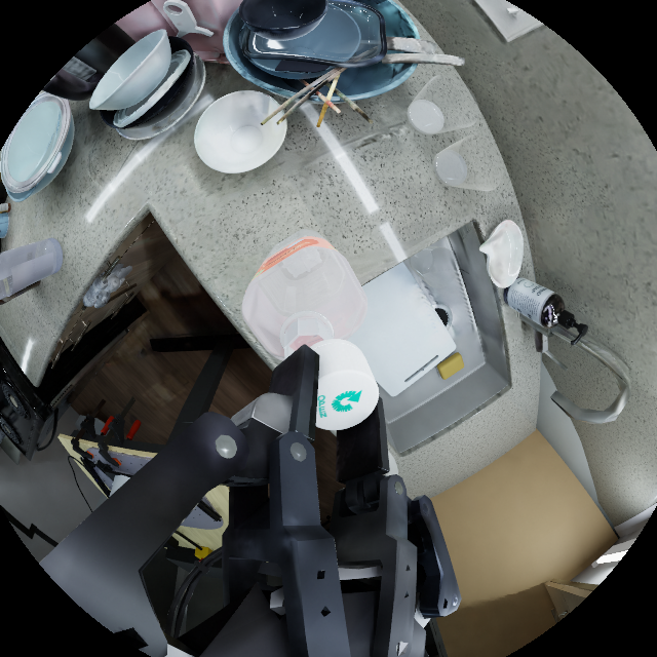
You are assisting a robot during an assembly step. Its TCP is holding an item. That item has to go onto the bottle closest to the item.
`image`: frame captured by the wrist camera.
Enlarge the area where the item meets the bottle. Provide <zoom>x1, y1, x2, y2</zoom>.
<zoom>260, 270, 410, 420</zoom>
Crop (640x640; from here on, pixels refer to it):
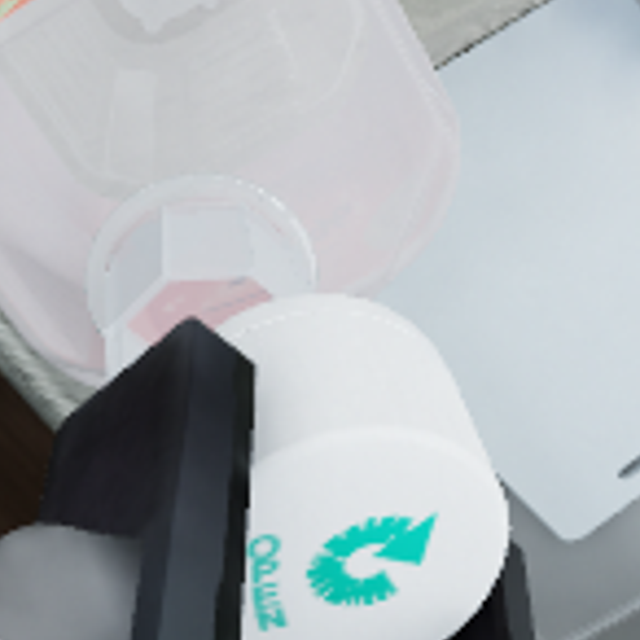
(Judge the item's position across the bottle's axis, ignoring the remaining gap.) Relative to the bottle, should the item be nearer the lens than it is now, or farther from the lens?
Farther
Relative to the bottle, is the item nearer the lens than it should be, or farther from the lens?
Nearer
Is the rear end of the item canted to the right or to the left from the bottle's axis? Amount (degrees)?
5° right
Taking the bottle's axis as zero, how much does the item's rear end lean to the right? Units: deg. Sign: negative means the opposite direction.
5
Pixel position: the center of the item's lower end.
(302, 432)
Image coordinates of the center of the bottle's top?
(213, 364)
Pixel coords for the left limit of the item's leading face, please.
(149, 464)
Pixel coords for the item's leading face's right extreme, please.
(451, 399)
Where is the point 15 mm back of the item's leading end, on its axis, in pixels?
(334, 518)
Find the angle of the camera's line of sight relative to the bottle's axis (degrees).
31
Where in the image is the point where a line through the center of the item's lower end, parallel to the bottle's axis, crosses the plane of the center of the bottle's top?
(282, 339)
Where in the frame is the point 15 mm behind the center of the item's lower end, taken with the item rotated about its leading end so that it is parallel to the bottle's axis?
(322, 522)
